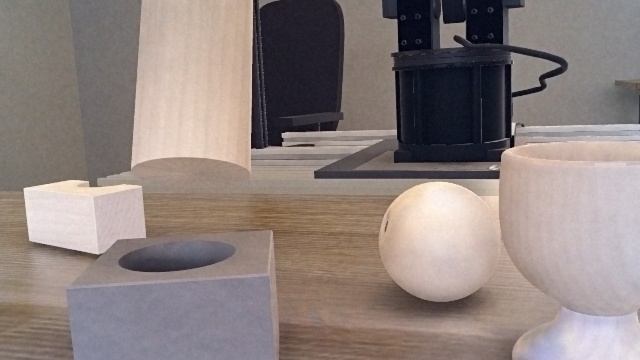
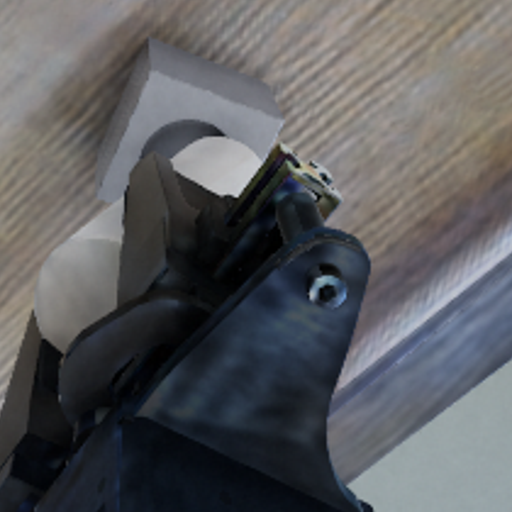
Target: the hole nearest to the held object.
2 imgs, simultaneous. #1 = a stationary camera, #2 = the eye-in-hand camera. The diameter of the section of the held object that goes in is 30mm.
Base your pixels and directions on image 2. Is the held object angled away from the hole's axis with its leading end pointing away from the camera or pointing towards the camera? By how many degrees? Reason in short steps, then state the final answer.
Leading end at (219, 186)
50 mm back along its center line: (168, 242)
If it were straight, that would be at (242, 287)
The difference has a component of 48.2 px towards the camera
At about 3.67 px/mm, that's 48.2 / 3.67 = 13.1 mm
Its rear end leans asin(13.1 / 50) = 15° that way, so its leading end points away from the camera
Answer: 15° away
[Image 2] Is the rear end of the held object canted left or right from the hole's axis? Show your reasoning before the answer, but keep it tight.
Leading end at (219, 186)
50 mm back along its center line: (168, 242)
If it were straight, that would be at (242, 287)
The difference has a component of 63.8 px left
At about 4.25 px/mm, that's 63.8 / 4.25 = 15.0 mm
Its rear end leans asin(15.0 / 50) = 17° that way, so its leading end points right
Answer: Left
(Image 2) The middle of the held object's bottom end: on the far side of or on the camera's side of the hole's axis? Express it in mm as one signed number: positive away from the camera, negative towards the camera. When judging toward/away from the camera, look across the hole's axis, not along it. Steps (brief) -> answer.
Image 2: leading end at (219, 186), hole at (187, 164)
Image 1: leading end at (191, 174), hole at (178, 254)
Let g be the gap along the axis, d the offset away from image 2's camera, and s the offset to the right in image 2
s ≈ 8.1 mm
In image 2 it looks 8.0 mm out along the axis: 0.45 g + 0.89 d - 0.03 s = 8.0
In image 1 it looks 20.1 mm out along the axis: 0.97 g - 0.1 d - 0.23 s = 20.1
Solving: g = 22.4 mm, d = -2.1 mm
Answer: -2.1
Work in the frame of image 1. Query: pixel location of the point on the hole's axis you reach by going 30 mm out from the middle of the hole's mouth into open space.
(168, 144)
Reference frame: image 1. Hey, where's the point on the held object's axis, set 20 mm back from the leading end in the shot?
(194, 101)
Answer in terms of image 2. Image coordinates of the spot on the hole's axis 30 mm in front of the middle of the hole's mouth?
(195, 211)
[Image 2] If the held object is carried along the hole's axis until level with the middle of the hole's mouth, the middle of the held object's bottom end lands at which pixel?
(211, 153)
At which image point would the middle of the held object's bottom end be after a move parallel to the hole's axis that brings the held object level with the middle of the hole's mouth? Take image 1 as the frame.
(198, 258)
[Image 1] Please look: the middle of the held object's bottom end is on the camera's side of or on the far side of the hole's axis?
Camera's side
